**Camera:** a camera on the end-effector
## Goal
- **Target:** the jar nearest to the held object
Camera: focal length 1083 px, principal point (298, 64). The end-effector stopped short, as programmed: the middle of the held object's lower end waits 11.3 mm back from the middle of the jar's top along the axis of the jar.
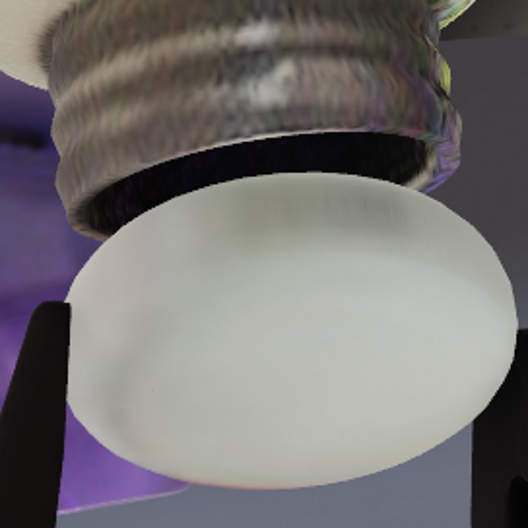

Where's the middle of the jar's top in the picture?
(267, 195)
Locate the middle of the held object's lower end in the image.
(283, 287)
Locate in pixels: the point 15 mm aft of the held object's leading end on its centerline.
(295, 407)
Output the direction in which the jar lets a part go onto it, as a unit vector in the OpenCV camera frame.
[-0.16, -0.91, 0.37]
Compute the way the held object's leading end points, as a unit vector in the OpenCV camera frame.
[-0.09, -0.71, 0.70]
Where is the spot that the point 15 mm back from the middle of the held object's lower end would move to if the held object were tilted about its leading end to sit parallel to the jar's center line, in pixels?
(304, 421)
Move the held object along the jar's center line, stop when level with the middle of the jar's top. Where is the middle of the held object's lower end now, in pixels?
(269, 194)
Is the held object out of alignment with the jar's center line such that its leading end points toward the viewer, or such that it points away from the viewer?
away
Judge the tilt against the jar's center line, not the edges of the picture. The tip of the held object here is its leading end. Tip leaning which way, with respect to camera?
Away from the camera.
